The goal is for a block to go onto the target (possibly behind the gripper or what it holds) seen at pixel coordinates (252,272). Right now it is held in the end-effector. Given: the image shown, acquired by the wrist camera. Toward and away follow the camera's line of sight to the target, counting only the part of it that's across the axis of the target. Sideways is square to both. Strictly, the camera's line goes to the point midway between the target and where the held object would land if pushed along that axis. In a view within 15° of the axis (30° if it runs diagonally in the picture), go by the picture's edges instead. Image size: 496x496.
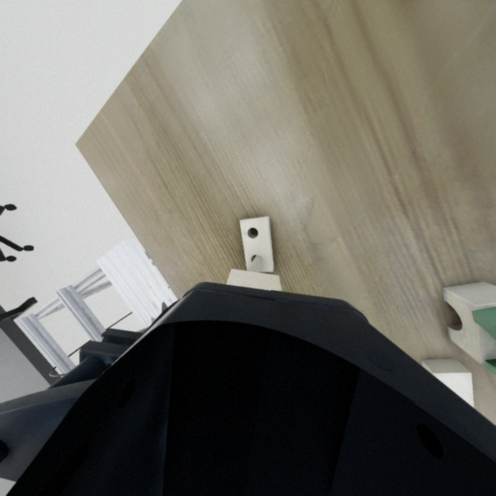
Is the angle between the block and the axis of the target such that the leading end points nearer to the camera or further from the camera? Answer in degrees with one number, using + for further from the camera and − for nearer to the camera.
-5
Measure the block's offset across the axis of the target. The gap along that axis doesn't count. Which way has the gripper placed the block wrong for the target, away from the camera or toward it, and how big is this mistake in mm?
Toward the camera, 6.4 mm.
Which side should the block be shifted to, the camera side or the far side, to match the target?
The far side, 6.4 mm.
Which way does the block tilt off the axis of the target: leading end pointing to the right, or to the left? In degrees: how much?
left, 11°
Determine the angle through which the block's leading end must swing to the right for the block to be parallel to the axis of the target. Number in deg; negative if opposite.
11
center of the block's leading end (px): [252, 290]
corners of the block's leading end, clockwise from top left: [230, 268], [279, 274], [271, 310], [228, 304]
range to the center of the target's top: 13.7 cm
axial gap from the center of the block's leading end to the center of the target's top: 36.1 mm
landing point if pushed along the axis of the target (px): [260, 268]
